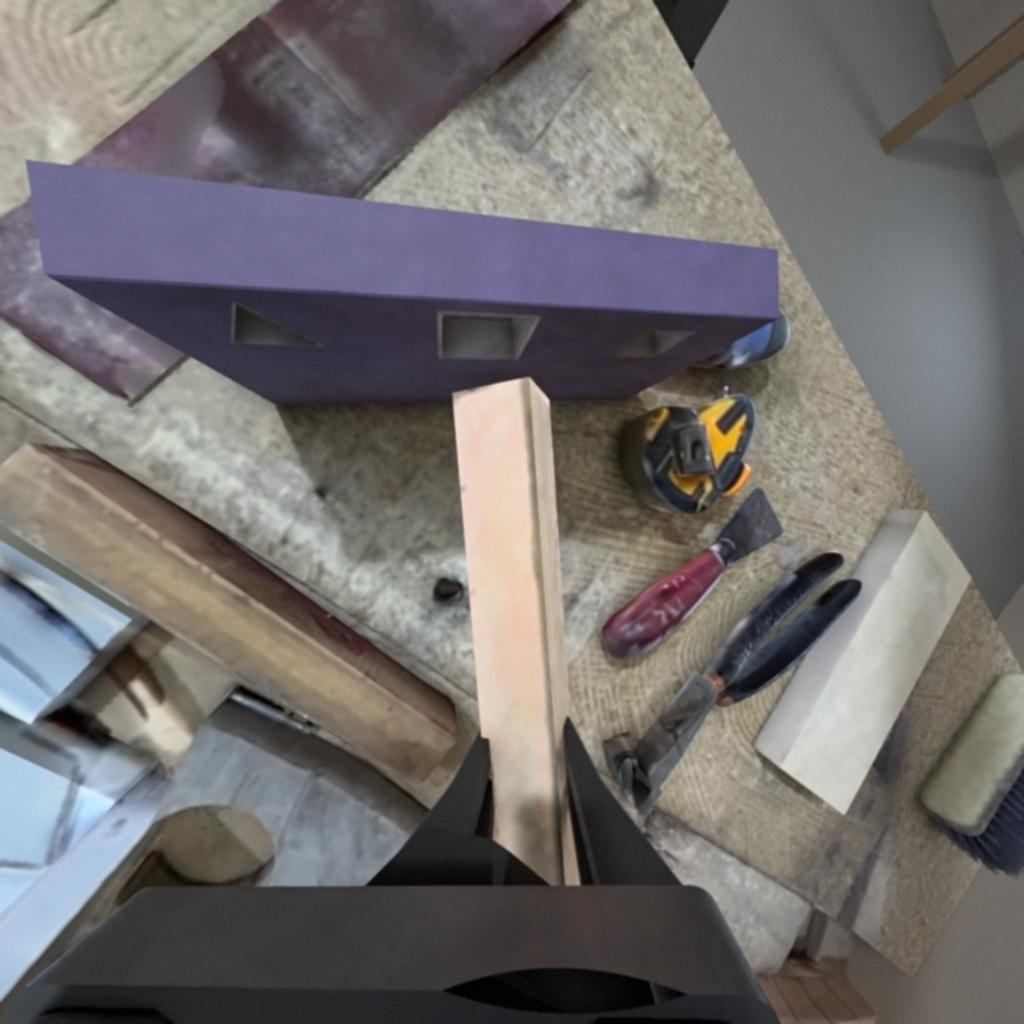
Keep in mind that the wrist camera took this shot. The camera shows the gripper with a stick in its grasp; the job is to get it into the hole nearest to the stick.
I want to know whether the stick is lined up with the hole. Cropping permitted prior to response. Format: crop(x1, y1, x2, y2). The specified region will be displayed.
crop(280, 170, 760, 650)
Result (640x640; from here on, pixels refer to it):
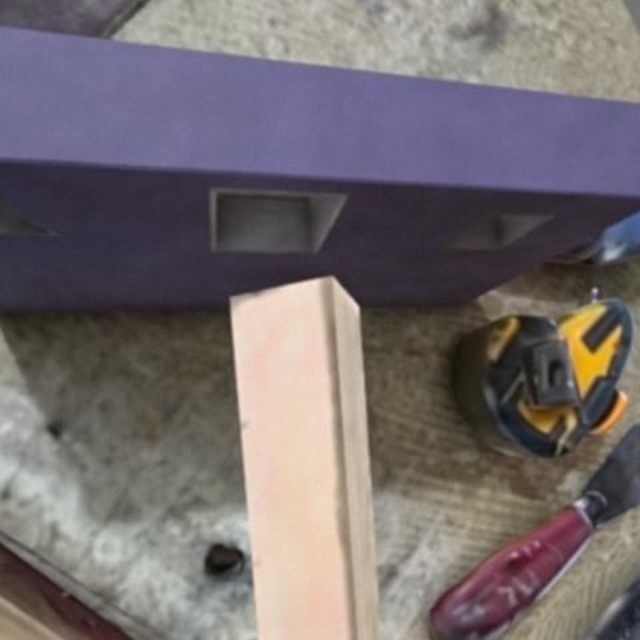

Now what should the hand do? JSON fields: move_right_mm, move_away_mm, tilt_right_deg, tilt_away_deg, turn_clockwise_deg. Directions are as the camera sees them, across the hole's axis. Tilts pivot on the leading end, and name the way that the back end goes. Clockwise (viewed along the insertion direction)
{"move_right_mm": -5.6, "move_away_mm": 10.0, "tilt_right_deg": 0, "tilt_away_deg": 0, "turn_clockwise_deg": 32}

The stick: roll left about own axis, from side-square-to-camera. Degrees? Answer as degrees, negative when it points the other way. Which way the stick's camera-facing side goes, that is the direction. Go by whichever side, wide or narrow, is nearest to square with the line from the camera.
20
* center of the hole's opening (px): (272, 226)
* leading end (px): (299, 302)
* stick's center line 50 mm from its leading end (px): (313, 491)
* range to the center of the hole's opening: 13.4 cm
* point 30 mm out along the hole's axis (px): (281, 334)
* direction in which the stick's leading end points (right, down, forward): [-0.08, -1.00, -0.06]
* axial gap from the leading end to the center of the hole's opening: 25 mm
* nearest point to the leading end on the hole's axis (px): (279, 314)
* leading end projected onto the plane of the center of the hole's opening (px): (291, 205)
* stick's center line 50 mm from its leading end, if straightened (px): (313, 491)
